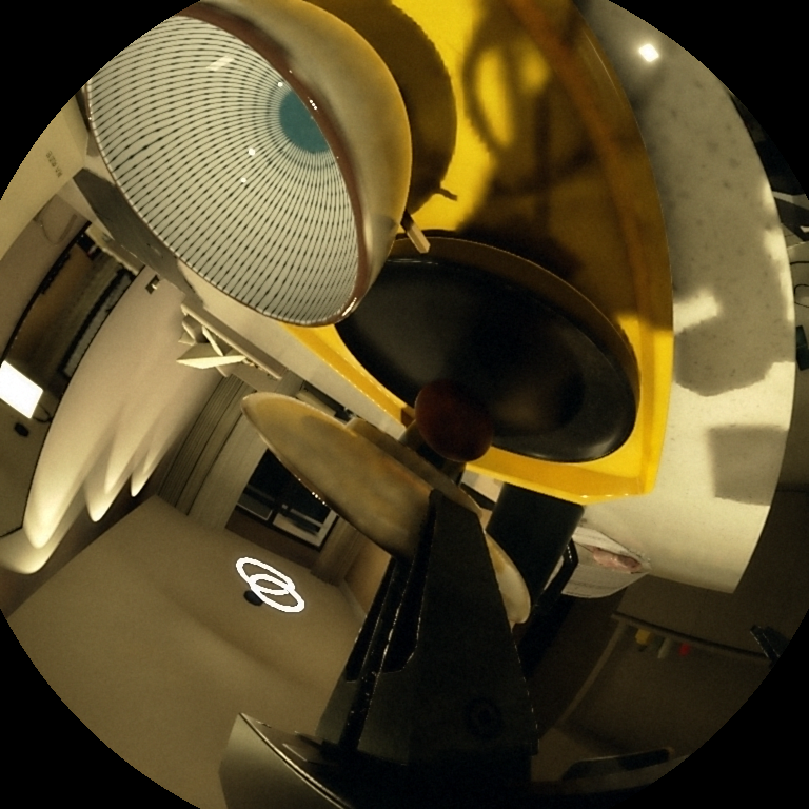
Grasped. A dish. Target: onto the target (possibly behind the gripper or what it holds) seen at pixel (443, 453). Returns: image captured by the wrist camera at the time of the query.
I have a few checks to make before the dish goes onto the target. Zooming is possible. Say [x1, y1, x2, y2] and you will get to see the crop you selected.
[250, 360, 500, 610]
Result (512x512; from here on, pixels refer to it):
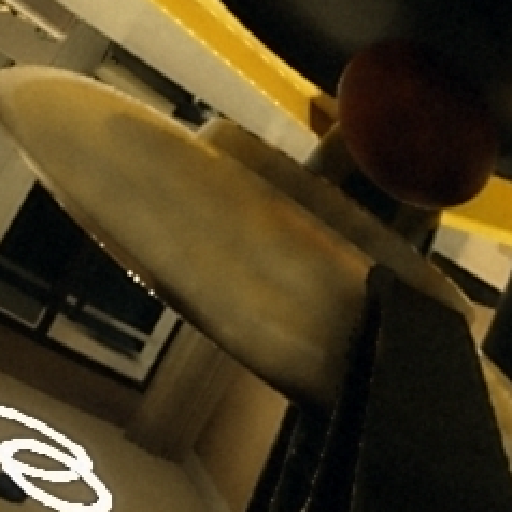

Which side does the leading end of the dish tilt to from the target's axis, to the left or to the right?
right

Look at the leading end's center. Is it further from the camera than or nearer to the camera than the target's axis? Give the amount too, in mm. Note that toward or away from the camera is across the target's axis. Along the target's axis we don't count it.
Can't tell exactly from this view: probably between 19 mm nearer and 5 mm nearer. I'd look again from closer, or from another side.
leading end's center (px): [343, 222]
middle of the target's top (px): [396, 191]
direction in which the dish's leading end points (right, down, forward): [0.61, -0.75, 0.25]
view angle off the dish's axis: 83°
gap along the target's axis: 17 mm
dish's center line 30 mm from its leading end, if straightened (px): [289, 322]
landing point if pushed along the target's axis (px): [372, 166]
